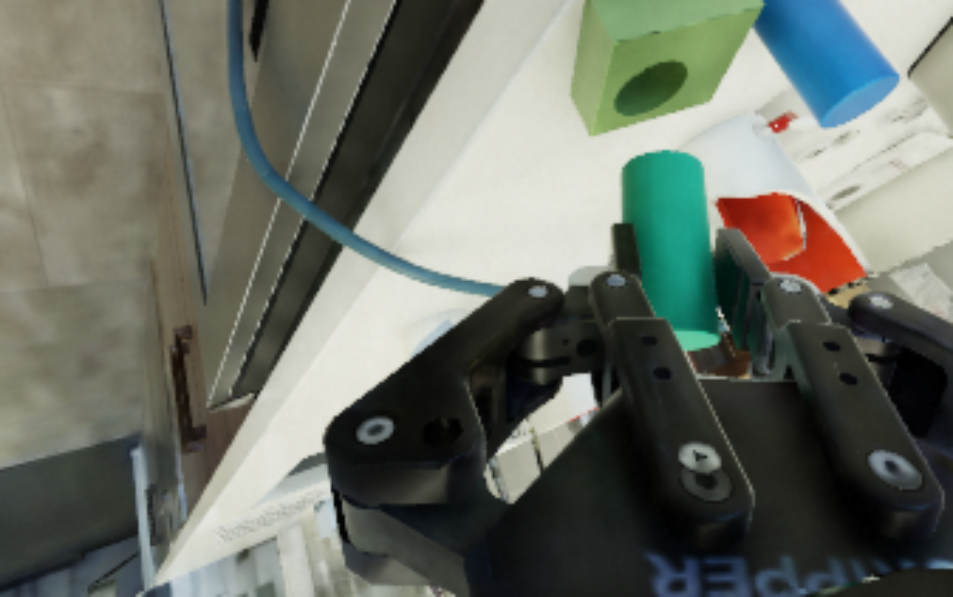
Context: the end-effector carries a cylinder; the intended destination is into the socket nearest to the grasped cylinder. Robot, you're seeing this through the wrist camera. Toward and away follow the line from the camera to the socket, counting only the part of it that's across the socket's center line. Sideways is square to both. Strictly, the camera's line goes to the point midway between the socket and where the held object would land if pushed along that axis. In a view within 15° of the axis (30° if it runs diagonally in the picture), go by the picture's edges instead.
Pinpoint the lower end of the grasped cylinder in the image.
(661, 171)
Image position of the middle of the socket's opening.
(651, 89)
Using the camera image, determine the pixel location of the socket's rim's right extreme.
(687, 68)
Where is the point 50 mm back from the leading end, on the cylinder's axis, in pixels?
(669, 308)
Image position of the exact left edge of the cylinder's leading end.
(622, 179)
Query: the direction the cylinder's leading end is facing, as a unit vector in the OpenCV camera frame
[0.02, -0.90, 0.43]
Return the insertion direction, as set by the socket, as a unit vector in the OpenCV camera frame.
[-0.39, -0.86, 0.34]
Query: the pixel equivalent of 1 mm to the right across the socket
2.7
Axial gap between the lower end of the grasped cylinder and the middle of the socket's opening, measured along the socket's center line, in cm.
3.20 cm
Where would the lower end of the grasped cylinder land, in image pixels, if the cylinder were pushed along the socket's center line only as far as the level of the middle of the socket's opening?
(624, 102)
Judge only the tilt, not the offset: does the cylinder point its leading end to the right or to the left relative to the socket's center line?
Right
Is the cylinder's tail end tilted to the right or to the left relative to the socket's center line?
Left
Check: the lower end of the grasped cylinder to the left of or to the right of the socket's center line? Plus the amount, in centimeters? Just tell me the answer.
Left, 1.08 cm
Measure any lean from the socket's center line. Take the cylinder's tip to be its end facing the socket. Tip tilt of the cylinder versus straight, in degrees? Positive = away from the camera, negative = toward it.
+13°
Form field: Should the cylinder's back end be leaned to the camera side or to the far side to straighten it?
The back end should be leaned 13° to the far side.
